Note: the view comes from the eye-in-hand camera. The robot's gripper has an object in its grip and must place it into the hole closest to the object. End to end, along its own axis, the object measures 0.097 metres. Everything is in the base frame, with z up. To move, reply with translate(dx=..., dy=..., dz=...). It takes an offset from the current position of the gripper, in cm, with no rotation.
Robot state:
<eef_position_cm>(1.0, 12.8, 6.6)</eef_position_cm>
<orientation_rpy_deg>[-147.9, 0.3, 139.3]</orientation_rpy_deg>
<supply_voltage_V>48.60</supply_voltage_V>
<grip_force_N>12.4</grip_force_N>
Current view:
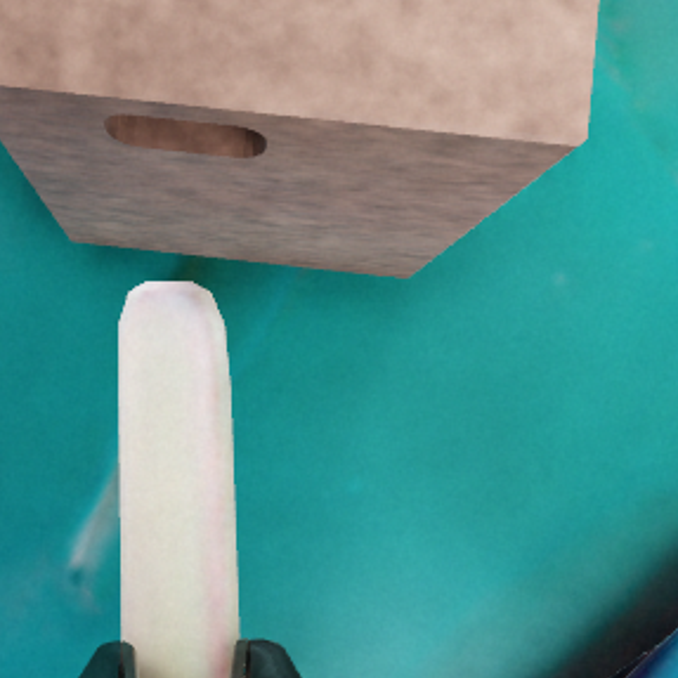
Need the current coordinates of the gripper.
(1.0, 12.8, 6.6)
